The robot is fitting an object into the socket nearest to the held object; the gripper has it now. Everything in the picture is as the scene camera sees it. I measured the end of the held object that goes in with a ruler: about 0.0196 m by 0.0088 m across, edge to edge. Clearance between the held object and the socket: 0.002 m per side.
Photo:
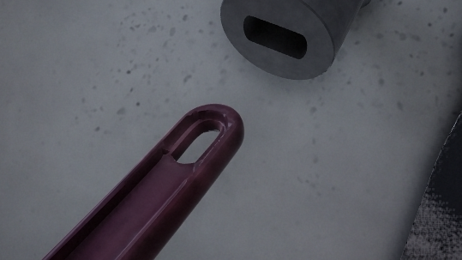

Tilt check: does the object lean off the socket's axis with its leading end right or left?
right
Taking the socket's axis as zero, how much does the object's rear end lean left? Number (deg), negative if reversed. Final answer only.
7
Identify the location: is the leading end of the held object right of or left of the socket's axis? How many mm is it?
0.0 mm
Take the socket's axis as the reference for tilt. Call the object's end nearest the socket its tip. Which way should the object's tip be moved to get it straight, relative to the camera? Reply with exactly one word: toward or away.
toward
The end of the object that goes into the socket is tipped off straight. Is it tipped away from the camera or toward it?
away
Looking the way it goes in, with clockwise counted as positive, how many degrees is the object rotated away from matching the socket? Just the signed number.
-13
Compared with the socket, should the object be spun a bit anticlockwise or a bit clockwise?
clockwise
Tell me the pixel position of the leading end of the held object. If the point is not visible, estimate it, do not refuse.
[228, 112]
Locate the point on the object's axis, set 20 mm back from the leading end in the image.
[191, 155]
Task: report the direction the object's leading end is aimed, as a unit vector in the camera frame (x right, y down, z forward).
[0.46, -0.56, 0.69]
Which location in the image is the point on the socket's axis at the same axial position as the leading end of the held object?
[227, 113]
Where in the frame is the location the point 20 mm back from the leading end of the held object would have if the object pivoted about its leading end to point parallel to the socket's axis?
[194, 167]
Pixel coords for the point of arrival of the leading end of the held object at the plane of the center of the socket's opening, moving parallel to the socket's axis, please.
[274, 37]
